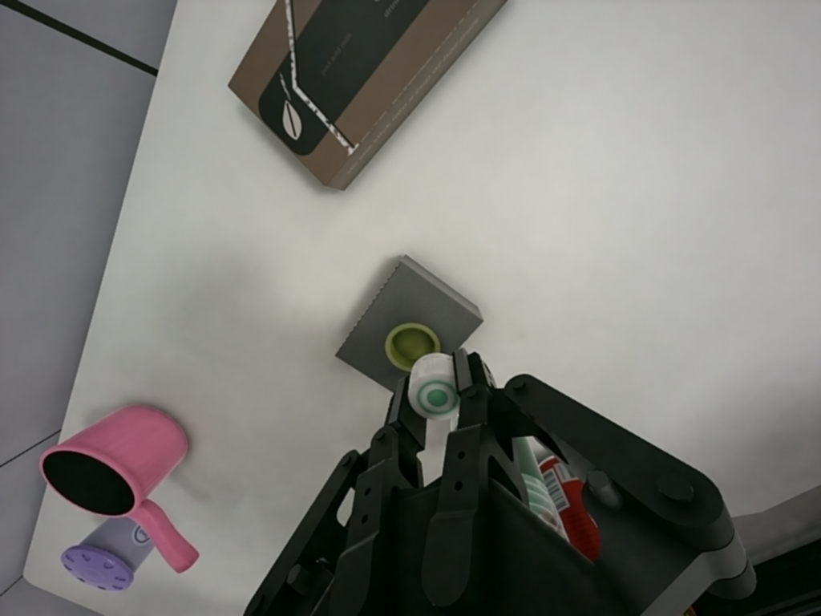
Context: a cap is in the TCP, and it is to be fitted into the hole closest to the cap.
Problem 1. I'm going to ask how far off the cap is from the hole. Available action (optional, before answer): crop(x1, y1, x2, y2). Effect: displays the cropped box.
crop(370, 270, 530, 430)
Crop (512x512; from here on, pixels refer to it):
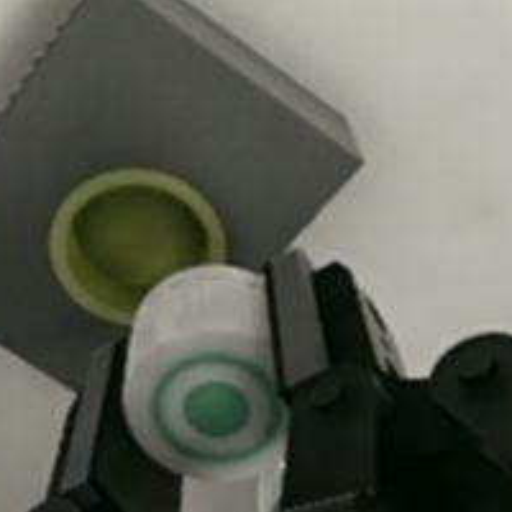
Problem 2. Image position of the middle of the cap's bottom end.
[215, 338]
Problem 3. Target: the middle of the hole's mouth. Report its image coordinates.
[136, 250]
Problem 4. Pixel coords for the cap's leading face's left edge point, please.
[132, 330]
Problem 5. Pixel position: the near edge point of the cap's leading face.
[222, 265]
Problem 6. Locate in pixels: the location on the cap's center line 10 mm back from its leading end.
[215, 372]
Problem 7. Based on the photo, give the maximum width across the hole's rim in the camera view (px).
145
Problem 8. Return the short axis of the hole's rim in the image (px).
128
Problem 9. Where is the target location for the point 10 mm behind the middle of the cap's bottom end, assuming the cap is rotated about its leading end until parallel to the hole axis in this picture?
[216, 373]
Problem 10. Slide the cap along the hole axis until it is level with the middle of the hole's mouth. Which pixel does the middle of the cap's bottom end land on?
[214, 242]
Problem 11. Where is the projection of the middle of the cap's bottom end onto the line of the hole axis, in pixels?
[122, 346]
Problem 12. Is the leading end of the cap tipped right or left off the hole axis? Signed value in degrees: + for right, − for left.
0
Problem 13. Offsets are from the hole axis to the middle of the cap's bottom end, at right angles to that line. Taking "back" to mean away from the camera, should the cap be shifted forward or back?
back
